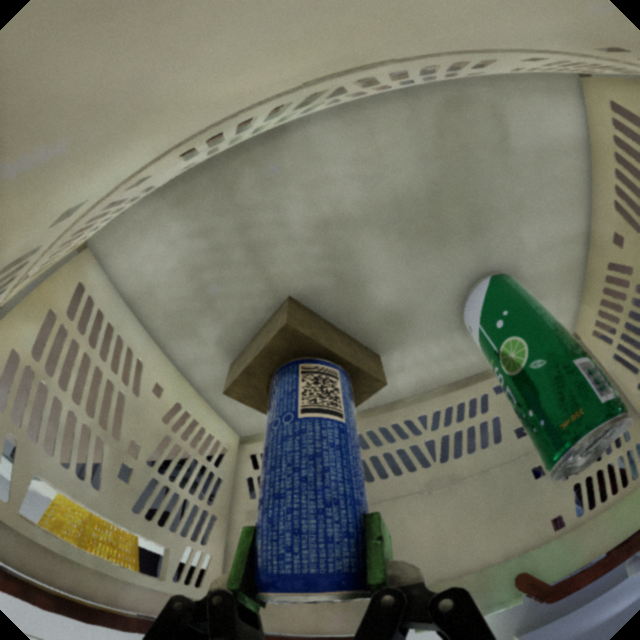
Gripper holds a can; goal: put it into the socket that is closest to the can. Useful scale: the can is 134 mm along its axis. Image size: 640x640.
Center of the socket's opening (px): (305, 390)
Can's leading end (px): (310, 382)
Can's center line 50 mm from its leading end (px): (312, 448)
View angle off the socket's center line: 48.9°
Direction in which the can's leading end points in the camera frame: [-0.03, -0.57, 0.82]

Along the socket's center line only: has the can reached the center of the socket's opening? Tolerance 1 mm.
Yes
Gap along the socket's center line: 0.6 mm
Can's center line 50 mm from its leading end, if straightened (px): (311, 448)
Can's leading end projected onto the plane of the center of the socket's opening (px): (310, 382)

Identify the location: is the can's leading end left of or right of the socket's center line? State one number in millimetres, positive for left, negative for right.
-3.9

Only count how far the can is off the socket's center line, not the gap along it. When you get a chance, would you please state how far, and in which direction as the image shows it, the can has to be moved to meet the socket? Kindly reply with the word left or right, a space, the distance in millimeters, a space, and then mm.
left 3.9 mm

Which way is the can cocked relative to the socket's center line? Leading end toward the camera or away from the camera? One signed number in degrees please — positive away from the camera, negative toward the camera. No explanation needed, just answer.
0.7

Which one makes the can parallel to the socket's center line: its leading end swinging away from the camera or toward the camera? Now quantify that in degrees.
Toward, 0.7°

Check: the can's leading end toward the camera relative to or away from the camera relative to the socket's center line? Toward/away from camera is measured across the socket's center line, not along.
Toward

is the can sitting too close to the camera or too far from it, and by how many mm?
too close to the camera, 8.4 mm

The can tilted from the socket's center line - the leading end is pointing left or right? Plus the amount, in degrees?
Left, 0.3°
